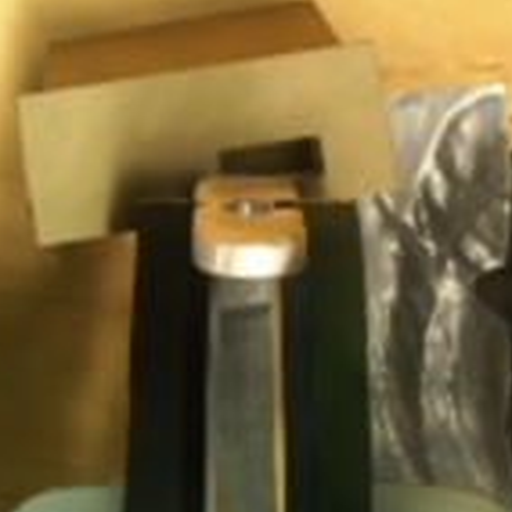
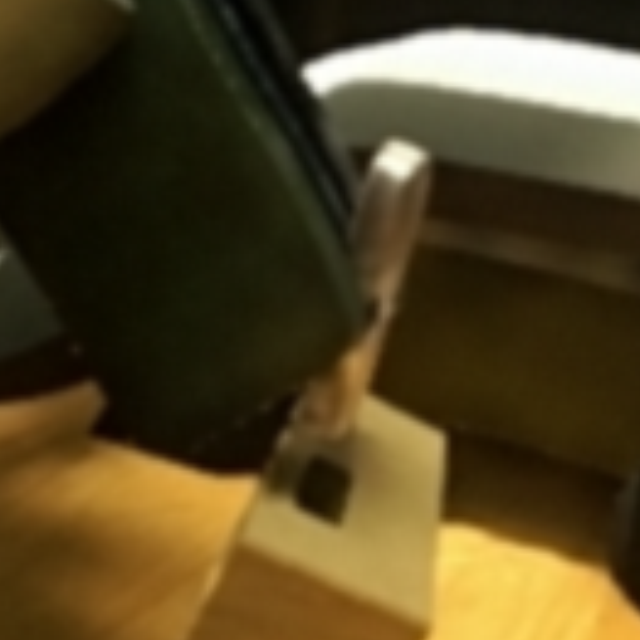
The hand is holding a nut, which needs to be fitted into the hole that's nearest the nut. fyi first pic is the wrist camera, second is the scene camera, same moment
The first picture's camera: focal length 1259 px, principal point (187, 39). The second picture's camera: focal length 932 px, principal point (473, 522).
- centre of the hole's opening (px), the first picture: (271, 163)
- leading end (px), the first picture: (244, 190)
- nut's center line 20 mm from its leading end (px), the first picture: (250, 246)
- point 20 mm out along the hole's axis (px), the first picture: (282, 171)
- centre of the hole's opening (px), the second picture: (325, 489)
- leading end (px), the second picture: (326, 429)
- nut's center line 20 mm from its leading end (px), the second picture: (393, 200)
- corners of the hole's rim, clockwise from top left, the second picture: (312, 452), (354, 473), (340, 530), (291, 506)
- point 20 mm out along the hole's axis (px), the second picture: (437, 285)
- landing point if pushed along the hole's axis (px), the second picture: (308, 461)
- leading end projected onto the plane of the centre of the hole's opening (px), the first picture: (243, 188)

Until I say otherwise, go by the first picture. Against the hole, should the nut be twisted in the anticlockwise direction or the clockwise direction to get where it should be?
anticlockwise

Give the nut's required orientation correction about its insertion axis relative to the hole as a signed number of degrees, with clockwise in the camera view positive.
-10°

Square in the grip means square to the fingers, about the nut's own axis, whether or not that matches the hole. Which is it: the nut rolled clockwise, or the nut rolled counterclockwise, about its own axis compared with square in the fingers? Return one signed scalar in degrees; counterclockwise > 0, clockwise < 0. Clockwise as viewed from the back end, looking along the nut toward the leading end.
-1

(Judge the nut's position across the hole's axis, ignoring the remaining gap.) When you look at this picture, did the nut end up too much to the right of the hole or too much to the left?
left

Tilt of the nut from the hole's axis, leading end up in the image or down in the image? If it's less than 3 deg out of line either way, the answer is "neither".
up

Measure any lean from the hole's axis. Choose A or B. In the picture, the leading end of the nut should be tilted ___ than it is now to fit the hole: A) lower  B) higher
A

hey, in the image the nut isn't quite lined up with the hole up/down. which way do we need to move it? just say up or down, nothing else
up

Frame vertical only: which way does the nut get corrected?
Toward the top

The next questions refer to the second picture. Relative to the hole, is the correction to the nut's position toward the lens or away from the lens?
Toward the lens

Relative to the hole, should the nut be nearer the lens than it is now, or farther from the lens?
Nearer
